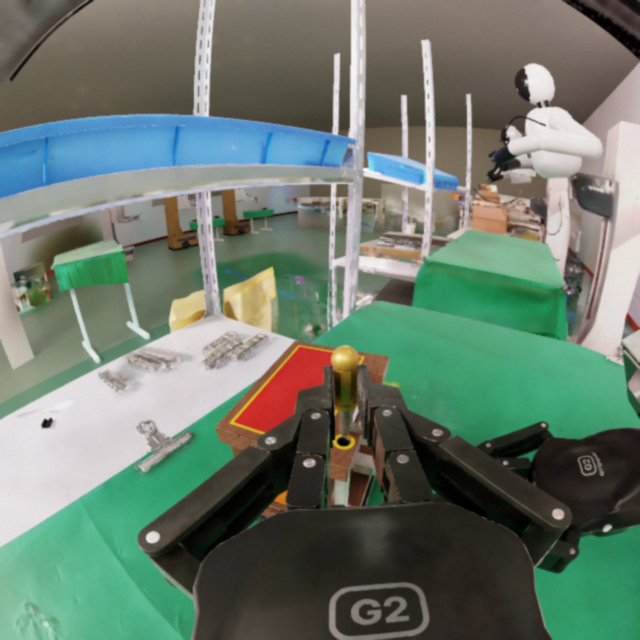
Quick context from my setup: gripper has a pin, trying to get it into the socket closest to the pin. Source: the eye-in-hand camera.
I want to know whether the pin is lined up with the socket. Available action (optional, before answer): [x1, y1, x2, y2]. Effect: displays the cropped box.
[290, 370, 390, 470]
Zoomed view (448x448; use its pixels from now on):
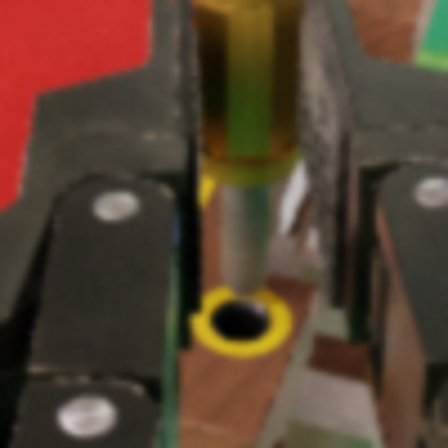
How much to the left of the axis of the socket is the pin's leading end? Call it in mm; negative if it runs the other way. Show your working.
Bottom at (244, 288), socket at (241, 319)
Gap along the axis ≈ 1.9 mm
Pushed straight in, it lands at (244, 297)
Its miss has a component of 2.0 px to the right
Scale that way ≈ 7.53 px/mm
Offset = 2.0 / 7.53 = 0.3 mm
Answer: -0.3
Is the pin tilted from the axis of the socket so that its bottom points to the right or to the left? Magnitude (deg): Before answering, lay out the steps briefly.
Bottom at (244, 288)
30 mm back along its center line: (246, 113)
If it were straight, that would be at (251, 115)
The difference has a component of 5.3 px to the left
At about 8.3 px/mm, that's 5.3 / 8.3 = 0.6 mm
Its back end leans asin(0.6 / 30) = 1° that way, so its bottom points to the right
Answer: 1° right
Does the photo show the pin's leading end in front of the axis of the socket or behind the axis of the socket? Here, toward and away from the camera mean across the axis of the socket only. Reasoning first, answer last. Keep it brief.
Bottom at (244, 288), socket at (241, 319)
Gap along the axis ≈ 1.9 mm
Pushed straight in, it lands at (244, 297)
Its miss has a component of 22.4 px away from the viewer
Scale that way ≈ 5.35 px/mm
Offset = 22.4 / 5.35 = 4.2 mm
Answer: behind
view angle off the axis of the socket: 43°
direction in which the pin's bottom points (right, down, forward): [0.04, 0.91, 0.41]
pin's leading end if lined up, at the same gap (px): (241, 310)
